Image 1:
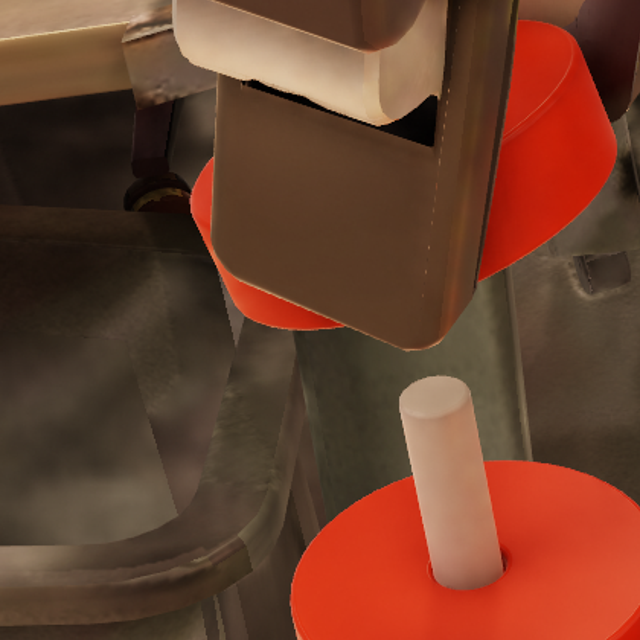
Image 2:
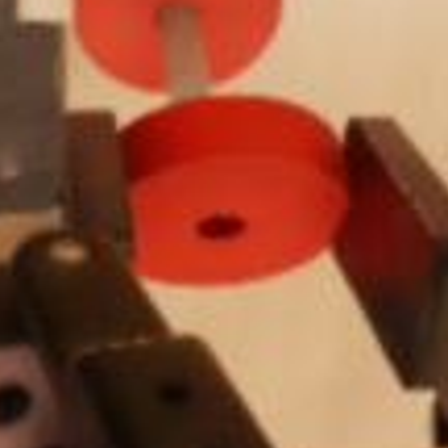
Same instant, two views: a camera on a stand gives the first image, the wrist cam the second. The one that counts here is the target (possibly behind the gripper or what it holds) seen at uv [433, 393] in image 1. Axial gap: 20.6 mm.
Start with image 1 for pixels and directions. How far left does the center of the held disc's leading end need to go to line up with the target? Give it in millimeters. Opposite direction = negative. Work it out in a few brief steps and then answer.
Leading end at (421,218), target at (433,393)
Gap along the axis ≈ 20.6 mm
Pushed straight on, it lands at (458,407)
Its miss has a component of 21.9 px right
Scale that way ≈ 10.69 px/mm
Offset = 21.9 / 10.69 = 2.0 mm
Answer: 2.0
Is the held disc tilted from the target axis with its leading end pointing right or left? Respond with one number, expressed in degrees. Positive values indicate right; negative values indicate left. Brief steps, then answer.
Leading end at (421,218)
10 mm back along its center line: (379,122)
If it were straight, that would be at (403,121)
The difference has a component of 23.6 px left
At about 11.48 px/mm, that's 23.6 / 11.48 = 2.1 mm
Its back end leans asin(2.1 / 10) = 12° that way, so its leading end points right
Answer: 12
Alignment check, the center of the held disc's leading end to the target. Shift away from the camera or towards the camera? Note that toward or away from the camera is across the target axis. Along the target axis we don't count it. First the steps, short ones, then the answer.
Image 1: leading end at (421,218), target at (433,393)
Image 2: leading end at (217,167), target at (189,94)
Let g be the gap along the axis, d the offset away from image 1's camera, and s the offset to the right in image 1
s ≈ 2.0 mm
In image 1 it looks 15.5 mm out along the axis: 0.83 g + 0.55 d = 15.5
In image 2 it looks 2.2 mm across the axis (right is positive): -0.95 d - 0.3 s = 2.2
Solving: g = 20.6 mm, d = -2.9 mm
Answer: Away
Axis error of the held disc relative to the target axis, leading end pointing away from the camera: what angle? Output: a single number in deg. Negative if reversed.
-7
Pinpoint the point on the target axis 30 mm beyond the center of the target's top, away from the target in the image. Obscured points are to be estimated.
(378,117)
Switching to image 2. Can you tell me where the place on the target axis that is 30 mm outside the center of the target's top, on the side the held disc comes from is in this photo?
(212,230)
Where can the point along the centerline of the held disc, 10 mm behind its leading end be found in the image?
(224,227)
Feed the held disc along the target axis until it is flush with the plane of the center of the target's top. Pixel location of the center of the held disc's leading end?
(201,78)
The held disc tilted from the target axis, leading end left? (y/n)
No
